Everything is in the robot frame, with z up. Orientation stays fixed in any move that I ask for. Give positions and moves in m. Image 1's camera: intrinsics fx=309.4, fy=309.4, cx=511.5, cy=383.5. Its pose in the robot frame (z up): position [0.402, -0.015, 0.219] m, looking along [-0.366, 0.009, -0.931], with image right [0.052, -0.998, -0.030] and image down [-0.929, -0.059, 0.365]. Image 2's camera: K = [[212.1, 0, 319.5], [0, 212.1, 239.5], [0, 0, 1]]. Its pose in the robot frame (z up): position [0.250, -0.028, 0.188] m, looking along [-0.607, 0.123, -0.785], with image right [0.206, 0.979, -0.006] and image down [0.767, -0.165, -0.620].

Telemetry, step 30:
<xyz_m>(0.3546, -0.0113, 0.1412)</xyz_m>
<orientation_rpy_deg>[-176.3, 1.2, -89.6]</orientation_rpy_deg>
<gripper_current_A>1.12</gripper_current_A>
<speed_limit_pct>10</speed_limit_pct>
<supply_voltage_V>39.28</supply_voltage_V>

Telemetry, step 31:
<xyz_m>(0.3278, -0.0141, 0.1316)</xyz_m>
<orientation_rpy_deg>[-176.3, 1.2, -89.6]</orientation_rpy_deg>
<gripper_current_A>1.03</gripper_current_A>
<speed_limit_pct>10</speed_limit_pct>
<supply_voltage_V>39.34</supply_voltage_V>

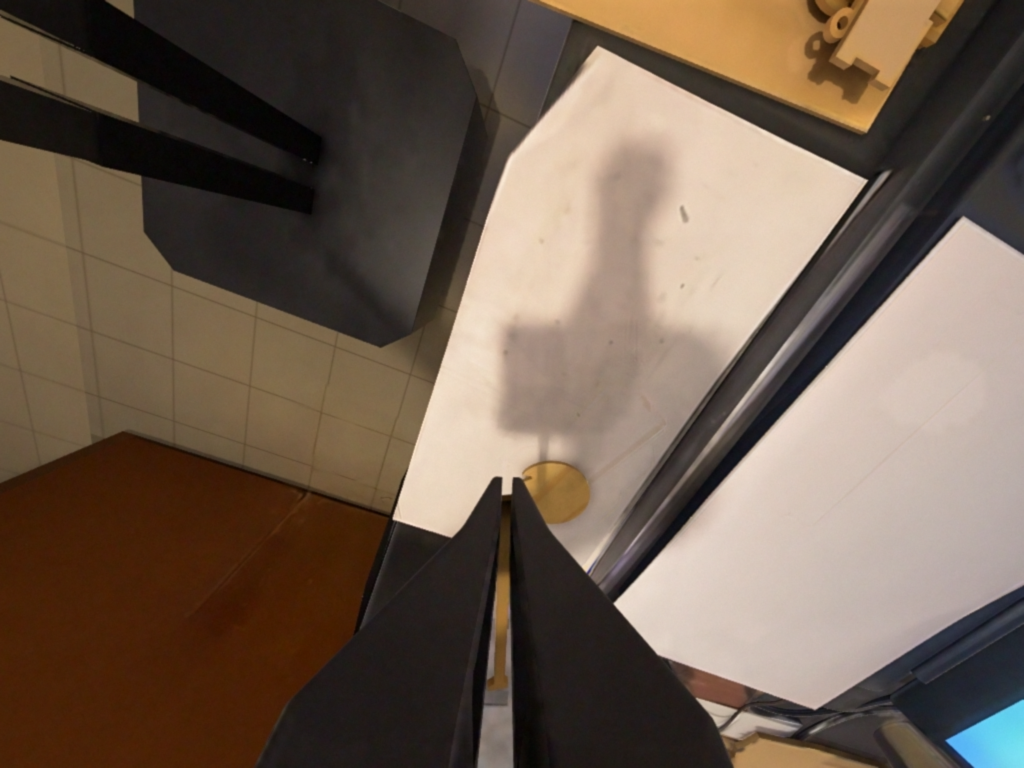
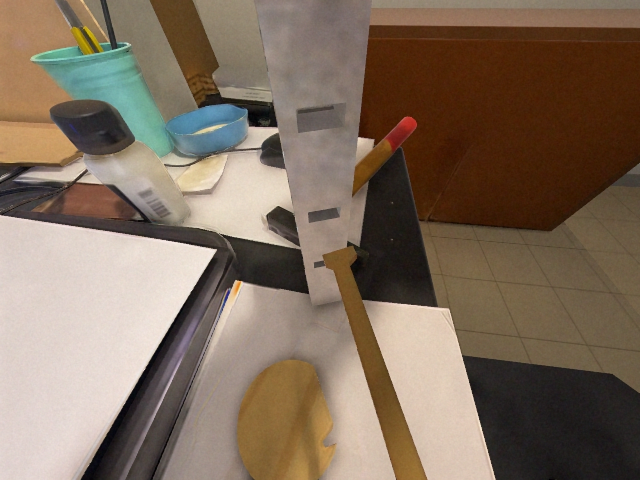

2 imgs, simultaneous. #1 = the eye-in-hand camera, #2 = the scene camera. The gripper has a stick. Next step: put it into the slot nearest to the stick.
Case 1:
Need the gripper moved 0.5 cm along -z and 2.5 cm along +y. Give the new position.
(0.3278, 0.0109, 0.1266)
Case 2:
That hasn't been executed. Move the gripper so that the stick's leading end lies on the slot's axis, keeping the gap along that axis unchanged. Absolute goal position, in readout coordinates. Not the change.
(0.3278, -0.0136, 0.1272)
